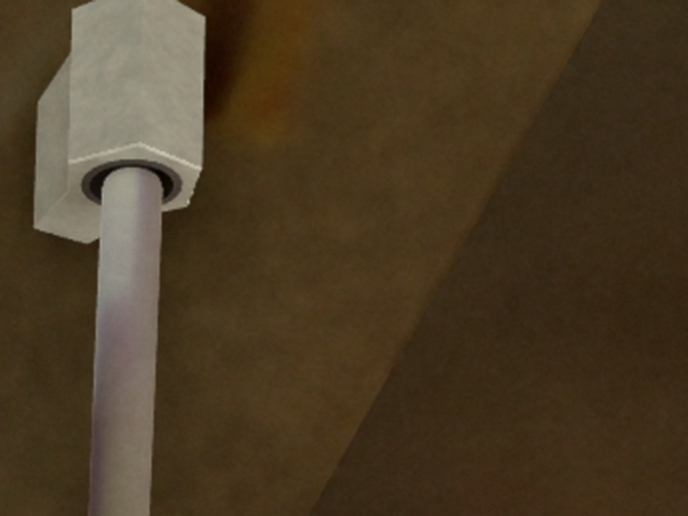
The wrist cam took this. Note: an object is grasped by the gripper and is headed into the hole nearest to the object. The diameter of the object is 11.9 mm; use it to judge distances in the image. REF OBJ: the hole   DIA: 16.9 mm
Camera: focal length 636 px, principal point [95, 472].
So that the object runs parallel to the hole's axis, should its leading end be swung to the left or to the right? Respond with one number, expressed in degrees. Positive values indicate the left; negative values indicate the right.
1
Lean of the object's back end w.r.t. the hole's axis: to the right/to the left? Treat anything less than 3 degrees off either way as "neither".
neither
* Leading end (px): [132, 180]
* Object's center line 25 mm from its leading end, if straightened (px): [129, 305]
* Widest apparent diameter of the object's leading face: 58 px
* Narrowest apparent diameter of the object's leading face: 34 px
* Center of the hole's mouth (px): [131, 186]
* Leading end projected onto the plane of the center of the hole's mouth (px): [132, 178]
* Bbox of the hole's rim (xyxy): [89, 164, 173, 206]
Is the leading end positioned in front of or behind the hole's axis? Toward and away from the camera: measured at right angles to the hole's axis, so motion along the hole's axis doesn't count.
In front
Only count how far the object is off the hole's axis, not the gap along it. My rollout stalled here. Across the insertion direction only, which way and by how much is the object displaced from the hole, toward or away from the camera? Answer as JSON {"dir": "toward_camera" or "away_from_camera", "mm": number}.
{"dir": "toward_camera", "mm": 3.2}
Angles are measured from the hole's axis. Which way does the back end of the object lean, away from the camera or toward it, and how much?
Toward the camera, 5 degrees.
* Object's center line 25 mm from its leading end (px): [127, 301]
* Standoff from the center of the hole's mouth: 0.4 mm
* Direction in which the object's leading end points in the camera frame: [0.05, -0.99, 0.14]
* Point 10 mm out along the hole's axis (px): [130, 235]
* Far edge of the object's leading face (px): [132, 197]
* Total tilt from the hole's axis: 5 degrees
